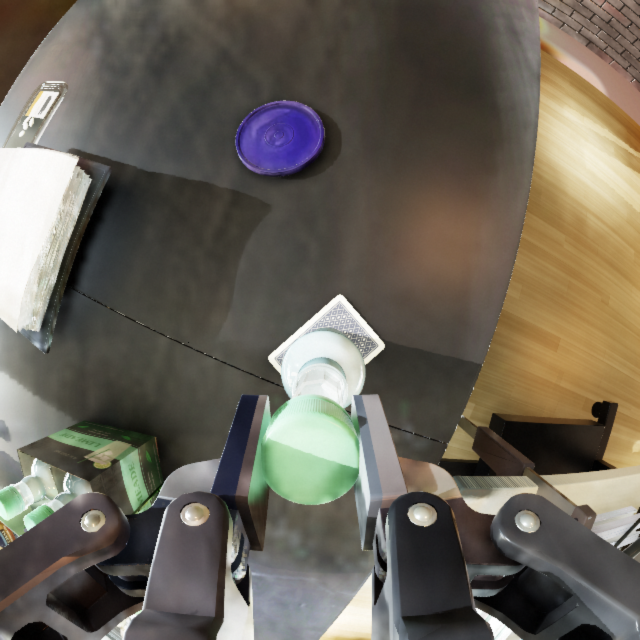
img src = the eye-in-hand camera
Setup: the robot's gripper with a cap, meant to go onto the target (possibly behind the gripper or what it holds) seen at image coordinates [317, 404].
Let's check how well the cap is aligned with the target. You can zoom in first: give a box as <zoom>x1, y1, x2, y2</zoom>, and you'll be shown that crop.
<zoom>250, 360, 390, 500</zoom>
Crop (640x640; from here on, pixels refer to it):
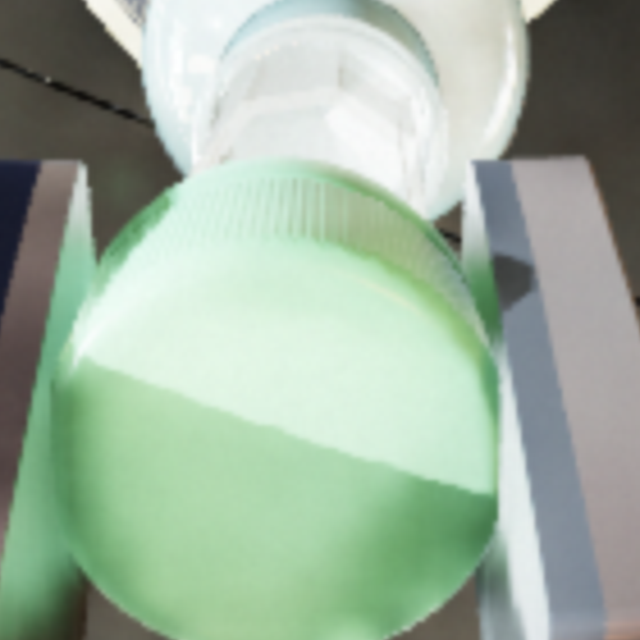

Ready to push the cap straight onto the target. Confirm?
Not yet. Swing the cap's tail end 3 degrees left and 3 degrees away from the camera, pivoting on its leading end. Then guide it straight on.

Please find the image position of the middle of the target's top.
(308, 202)

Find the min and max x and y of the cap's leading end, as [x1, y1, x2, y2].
[92, 155, 467, 503]

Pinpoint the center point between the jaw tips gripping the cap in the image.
(278, 280)

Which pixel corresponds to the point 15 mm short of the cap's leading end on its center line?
(278, 418)

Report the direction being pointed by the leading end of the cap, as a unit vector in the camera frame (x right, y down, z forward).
[-0.02, 0.04, 1.00]

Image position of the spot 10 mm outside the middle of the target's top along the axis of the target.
(302, 237)

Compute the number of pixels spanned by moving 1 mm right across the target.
11.9

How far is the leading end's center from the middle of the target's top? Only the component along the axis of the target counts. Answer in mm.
27.5 mm

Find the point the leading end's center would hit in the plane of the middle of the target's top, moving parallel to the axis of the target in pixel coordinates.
(302, 219)
